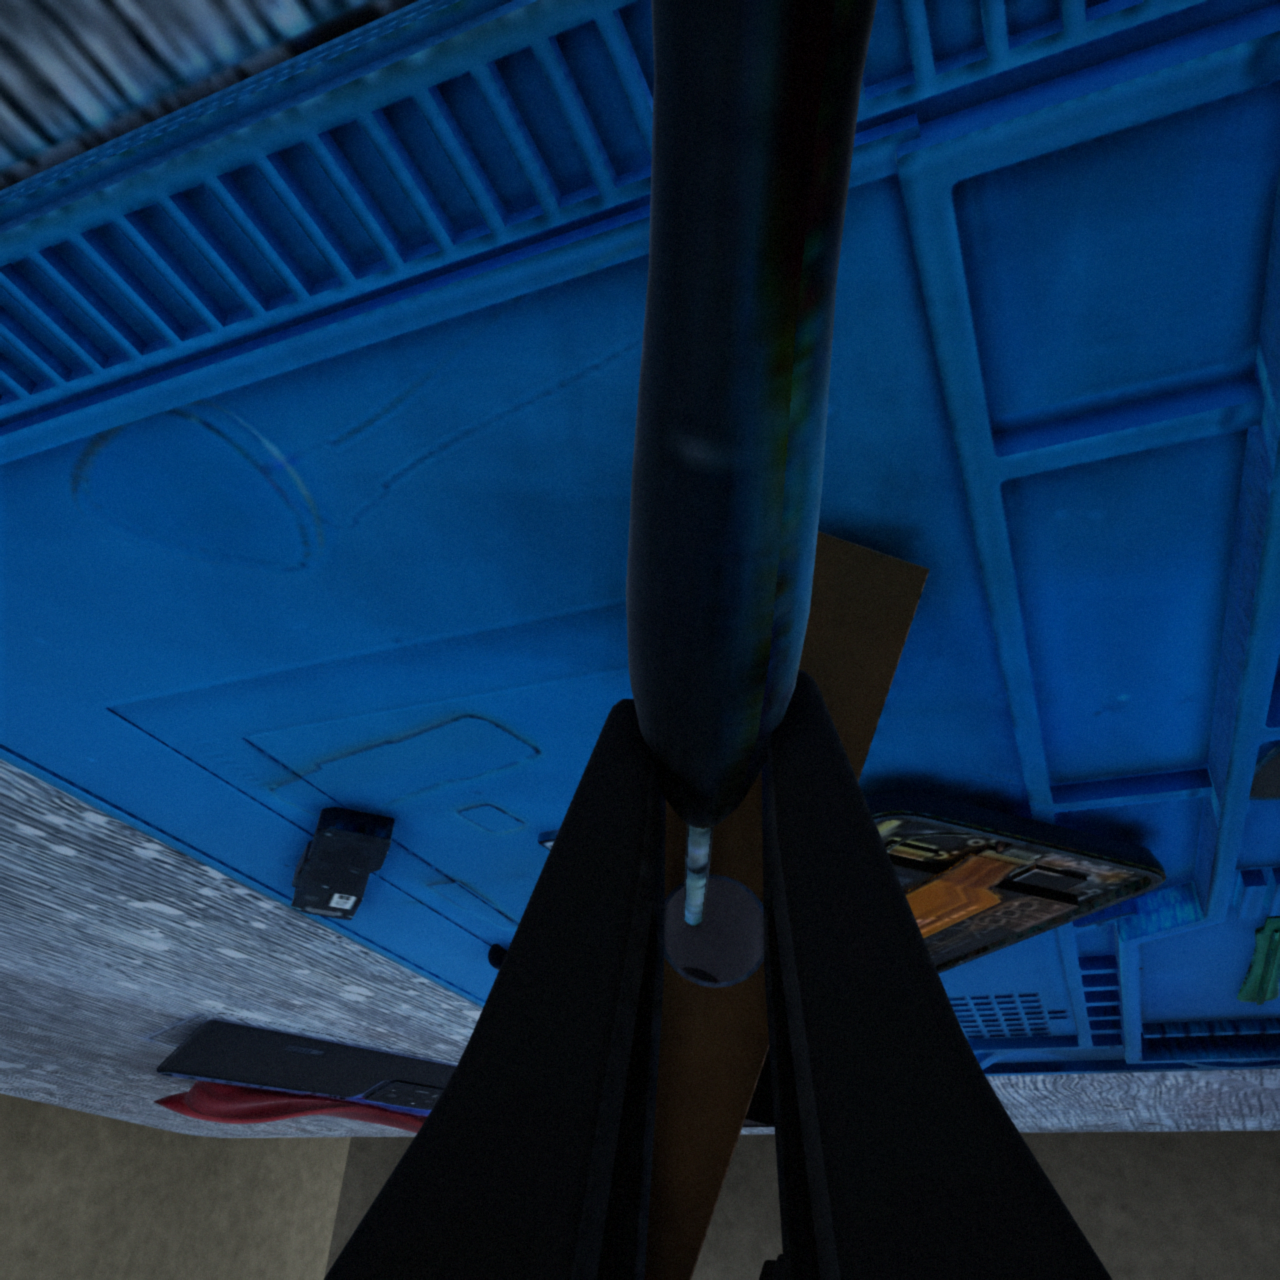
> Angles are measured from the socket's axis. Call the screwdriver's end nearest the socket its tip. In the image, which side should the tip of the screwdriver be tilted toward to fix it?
Left

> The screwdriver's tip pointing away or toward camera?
away

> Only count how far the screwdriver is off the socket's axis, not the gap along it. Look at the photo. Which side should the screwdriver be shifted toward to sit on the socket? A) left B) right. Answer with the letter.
B
